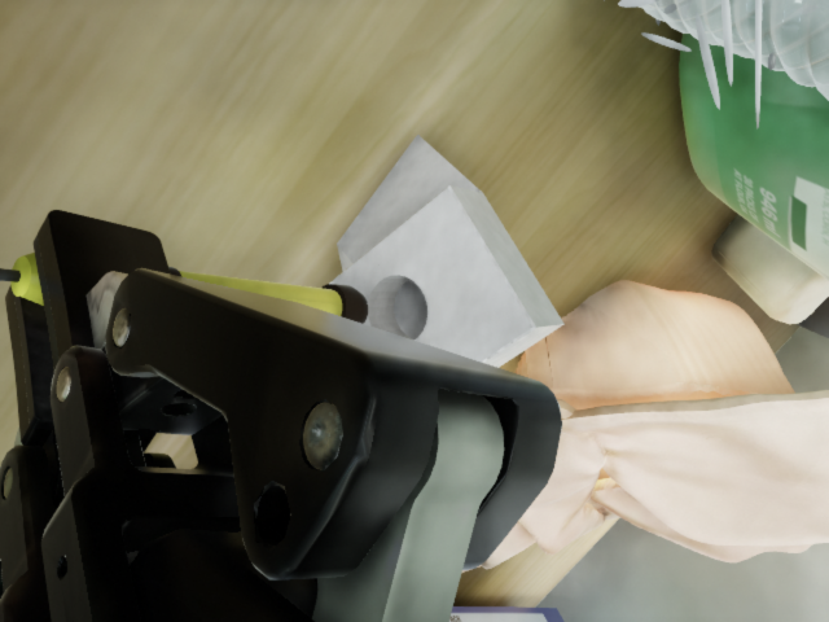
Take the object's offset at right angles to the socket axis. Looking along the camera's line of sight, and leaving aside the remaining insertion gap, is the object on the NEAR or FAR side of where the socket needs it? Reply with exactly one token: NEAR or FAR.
FAR
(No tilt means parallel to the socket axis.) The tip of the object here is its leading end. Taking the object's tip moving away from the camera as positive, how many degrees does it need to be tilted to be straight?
8°
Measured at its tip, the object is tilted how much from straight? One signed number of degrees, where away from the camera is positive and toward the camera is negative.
-8°
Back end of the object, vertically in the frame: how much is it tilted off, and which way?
8°, up
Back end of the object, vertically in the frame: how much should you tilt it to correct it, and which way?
8°, down
